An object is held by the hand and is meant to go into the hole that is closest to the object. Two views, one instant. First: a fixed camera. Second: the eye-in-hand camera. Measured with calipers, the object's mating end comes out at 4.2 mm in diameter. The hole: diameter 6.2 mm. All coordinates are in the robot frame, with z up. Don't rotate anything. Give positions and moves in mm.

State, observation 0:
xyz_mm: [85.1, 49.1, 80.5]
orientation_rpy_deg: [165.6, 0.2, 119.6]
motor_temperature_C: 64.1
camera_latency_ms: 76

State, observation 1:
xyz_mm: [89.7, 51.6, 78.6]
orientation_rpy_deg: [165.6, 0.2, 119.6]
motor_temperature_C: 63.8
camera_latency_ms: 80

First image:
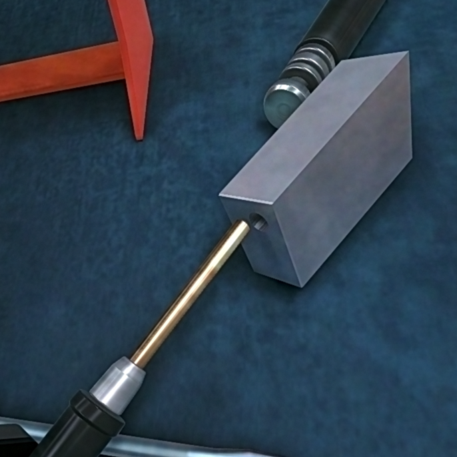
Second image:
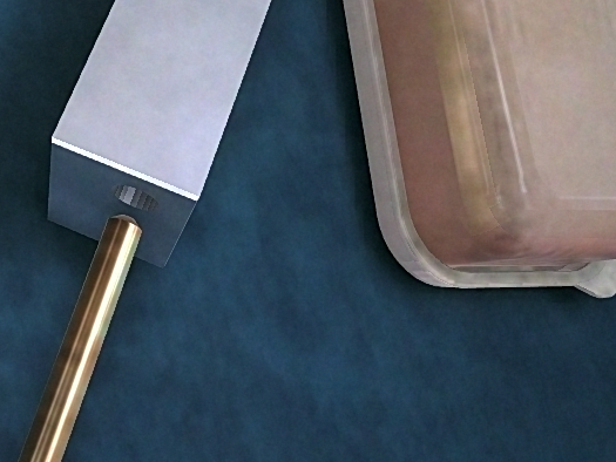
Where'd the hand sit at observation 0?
[85.1, 49.1, 80.5]

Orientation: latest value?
[165.6, 0.2, 119.6]

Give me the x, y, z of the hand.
[89.7, 51.6, 78.6]

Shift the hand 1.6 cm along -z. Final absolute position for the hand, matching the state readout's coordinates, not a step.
[89.7, 51.6, 62.6]
